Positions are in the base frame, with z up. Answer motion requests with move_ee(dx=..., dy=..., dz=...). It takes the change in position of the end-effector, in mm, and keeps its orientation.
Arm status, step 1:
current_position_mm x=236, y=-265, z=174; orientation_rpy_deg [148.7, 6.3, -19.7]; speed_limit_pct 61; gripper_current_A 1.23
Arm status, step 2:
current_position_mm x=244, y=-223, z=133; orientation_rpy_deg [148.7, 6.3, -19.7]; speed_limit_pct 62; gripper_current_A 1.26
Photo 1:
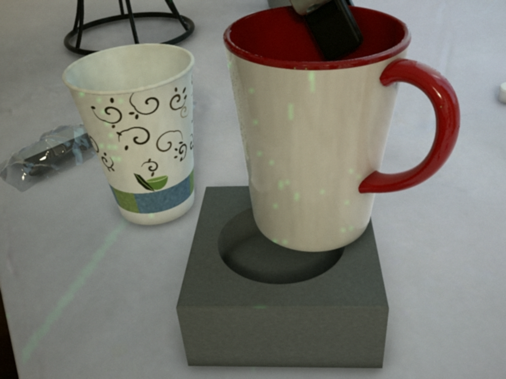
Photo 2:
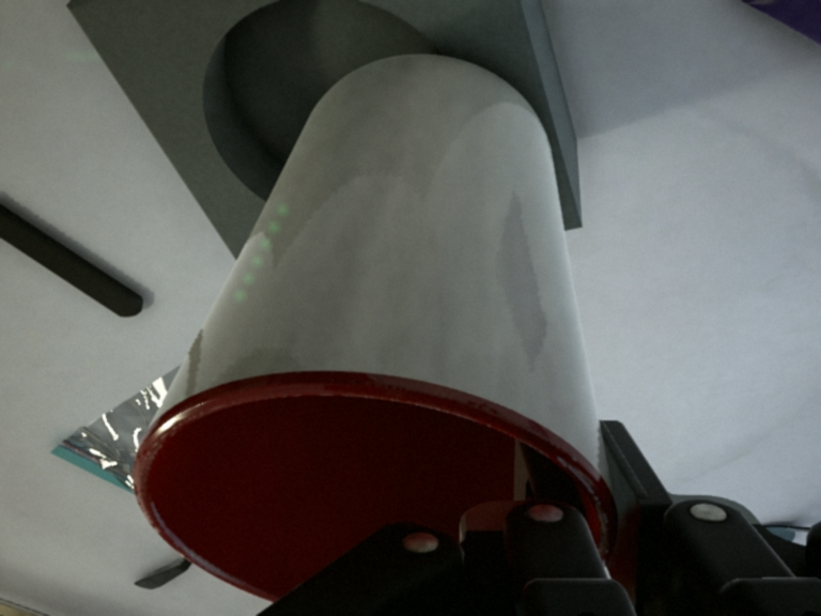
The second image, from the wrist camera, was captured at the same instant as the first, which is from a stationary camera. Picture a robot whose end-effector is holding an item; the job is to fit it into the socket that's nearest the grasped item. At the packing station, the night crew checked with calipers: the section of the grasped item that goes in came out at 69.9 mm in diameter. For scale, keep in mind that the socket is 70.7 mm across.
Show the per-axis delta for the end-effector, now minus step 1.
x=8, y=42, z=-41
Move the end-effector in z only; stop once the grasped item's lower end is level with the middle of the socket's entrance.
move_ee(dx=0, dy=0, dz=-1)
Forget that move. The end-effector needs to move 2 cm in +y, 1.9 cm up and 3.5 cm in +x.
move_ee(dx=35, dy=20, dz=19)
